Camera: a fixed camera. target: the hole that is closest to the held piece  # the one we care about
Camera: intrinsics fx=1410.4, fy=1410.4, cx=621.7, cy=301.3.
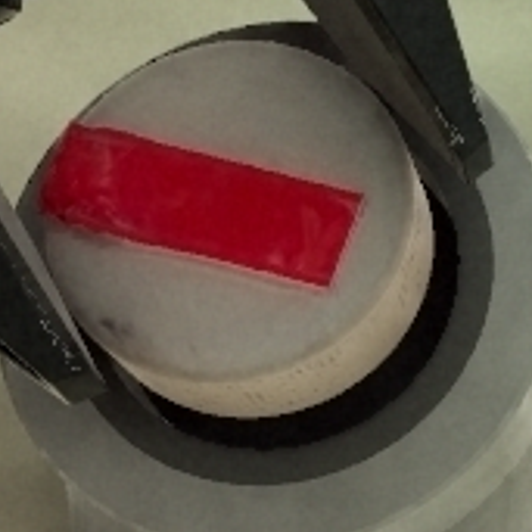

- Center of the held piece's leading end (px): [261, 249]
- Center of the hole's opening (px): [275, 270]
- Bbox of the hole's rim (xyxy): [93, 105, 458, 448]
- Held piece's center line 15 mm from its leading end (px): [226, 199]
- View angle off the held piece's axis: 24 degrees
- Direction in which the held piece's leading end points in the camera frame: [-0.01, 0.31, 0.95]
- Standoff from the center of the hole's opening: 3 mm
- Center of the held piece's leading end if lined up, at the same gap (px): [269, 262]
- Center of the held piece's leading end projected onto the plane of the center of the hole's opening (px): [267, 257]
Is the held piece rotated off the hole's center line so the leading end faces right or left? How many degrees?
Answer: Left, 1 degree
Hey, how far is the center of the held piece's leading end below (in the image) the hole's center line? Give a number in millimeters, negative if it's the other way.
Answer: -1
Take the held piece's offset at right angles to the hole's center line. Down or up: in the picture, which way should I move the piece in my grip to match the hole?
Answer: down
